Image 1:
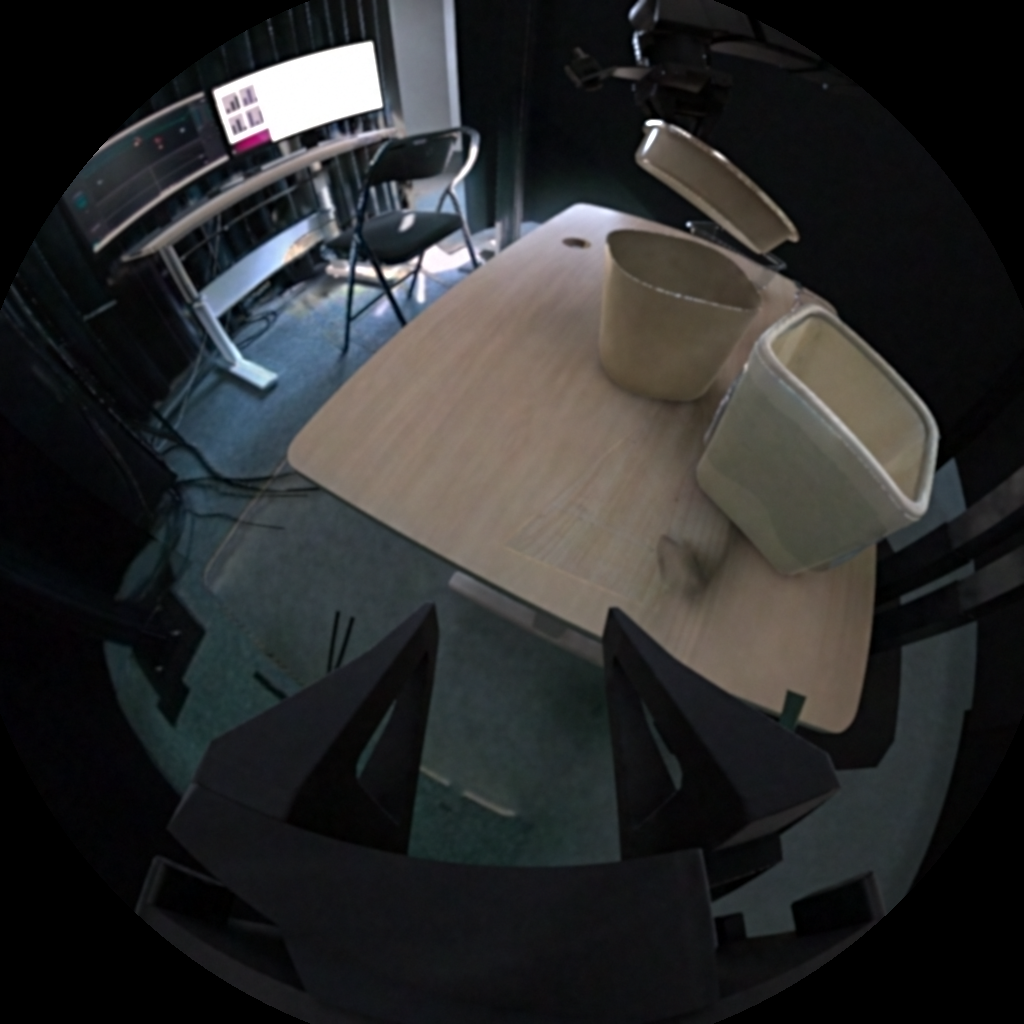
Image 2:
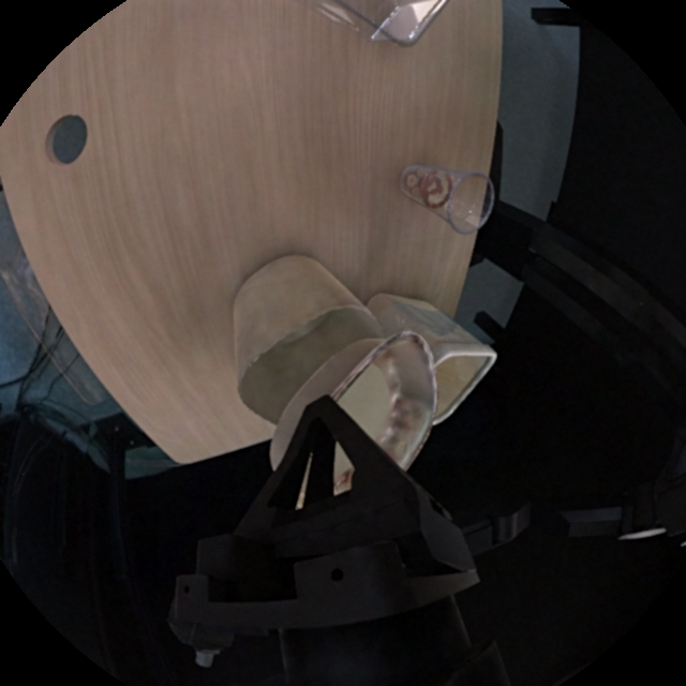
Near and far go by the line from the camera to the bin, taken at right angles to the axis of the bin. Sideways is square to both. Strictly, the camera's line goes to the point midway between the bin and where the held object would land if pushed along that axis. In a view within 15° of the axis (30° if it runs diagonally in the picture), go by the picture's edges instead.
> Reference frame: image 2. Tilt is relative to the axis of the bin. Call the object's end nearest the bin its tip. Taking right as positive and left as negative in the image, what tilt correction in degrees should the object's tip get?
24°
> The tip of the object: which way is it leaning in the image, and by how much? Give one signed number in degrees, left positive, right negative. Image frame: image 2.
24°
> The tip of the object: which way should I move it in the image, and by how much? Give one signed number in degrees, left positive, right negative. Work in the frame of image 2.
-24°
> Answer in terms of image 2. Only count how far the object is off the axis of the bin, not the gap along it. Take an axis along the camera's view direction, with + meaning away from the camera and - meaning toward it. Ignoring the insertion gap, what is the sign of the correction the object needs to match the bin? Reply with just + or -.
+
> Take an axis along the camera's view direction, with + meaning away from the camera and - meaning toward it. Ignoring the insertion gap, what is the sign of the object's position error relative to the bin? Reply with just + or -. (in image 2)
-
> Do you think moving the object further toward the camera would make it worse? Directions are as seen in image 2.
Yes
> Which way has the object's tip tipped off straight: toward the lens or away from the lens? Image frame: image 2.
Away from the lens, by 11°.
